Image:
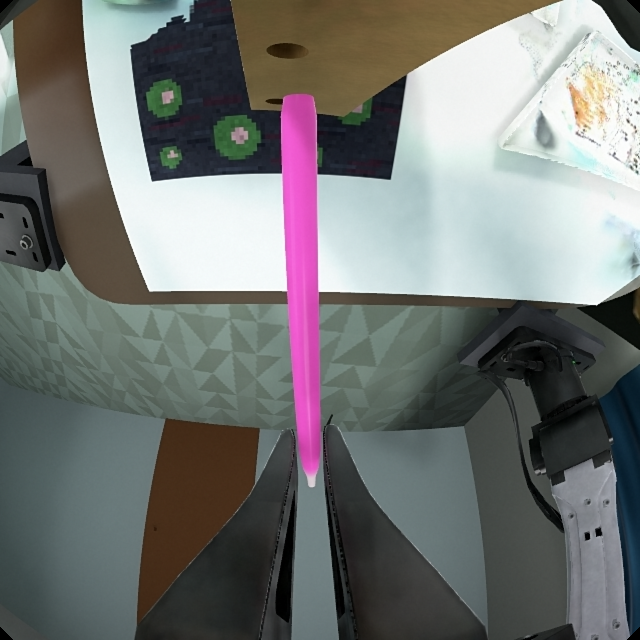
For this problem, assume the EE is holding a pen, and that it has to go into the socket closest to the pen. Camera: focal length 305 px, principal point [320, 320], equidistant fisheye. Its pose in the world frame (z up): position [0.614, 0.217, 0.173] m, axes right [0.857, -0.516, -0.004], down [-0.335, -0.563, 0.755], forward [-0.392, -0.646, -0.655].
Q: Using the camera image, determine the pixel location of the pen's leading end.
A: [298, 97]
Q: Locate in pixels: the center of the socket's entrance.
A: [287, 51]
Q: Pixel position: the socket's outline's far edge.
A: [287, 58]
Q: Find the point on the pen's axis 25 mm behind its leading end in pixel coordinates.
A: [300, 213]
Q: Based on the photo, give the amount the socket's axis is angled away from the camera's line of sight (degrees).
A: 66
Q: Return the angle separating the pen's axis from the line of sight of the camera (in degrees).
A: 75
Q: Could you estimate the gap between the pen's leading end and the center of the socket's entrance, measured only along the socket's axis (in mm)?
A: 11.1
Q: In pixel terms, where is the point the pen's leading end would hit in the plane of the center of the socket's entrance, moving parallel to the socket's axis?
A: [302, 51]
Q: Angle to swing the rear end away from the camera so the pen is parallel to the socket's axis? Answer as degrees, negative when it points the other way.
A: -1
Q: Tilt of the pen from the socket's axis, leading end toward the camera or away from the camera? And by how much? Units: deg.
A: 1° toward
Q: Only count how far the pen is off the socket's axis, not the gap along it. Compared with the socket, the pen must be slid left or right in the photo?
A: Left
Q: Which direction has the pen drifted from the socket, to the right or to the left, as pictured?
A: It has drifted to the right.
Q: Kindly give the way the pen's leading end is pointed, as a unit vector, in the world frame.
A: [0.47, 0.80, -0.37]
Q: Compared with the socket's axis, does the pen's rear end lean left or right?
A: Right
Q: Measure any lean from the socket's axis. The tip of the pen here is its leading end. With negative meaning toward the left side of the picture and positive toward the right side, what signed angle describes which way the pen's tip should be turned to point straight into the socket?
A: +5°
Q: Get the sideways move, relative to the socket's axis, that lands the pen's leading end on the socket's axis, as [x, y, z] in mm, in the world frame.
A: [-2.6, 1.8, 0.0]
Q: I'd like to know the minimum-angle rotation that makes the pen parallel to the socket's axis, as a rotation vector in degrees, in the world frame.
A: [-2, -1, -5]
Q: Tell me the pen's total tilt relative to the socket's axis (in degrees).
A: 5
